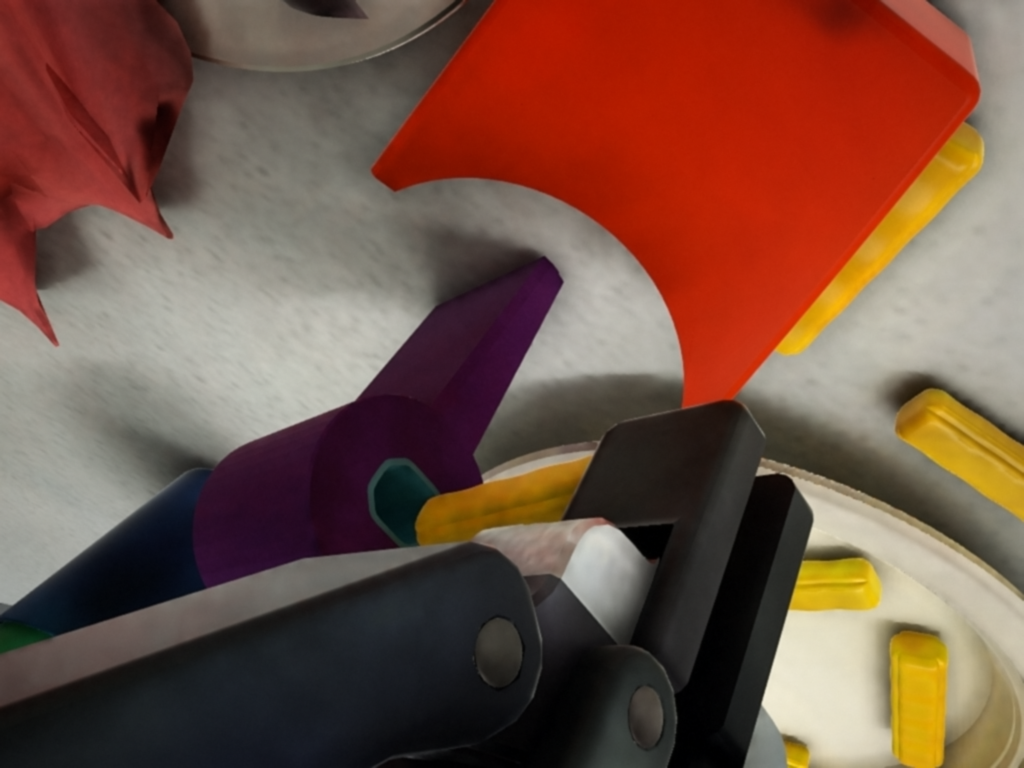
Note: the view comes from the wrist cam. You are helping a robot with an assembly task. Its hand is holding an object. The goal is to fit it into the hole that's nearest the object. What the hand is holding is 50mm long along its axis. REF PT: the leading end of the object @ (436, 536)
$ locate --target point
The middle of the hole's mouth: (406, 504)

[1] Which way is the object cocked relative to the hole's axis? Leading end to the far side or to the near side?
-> near side
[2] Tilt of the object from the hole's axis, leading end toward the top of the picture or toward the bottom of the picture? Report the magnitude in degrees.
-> 1° down
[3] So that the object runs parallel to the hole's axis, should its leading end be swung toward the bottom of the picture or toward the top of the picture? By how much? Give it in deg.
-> 1° up
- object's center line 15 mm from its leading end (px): (504, 520)
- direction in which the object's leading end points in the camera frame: [-0.76, 0.27, 0.59]
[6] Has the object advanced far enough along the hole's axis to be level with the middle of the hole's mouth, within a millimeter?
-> no
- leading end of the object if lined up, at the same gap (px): (429, 498)
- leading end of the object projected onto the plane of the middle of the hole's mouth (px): (413, 541)
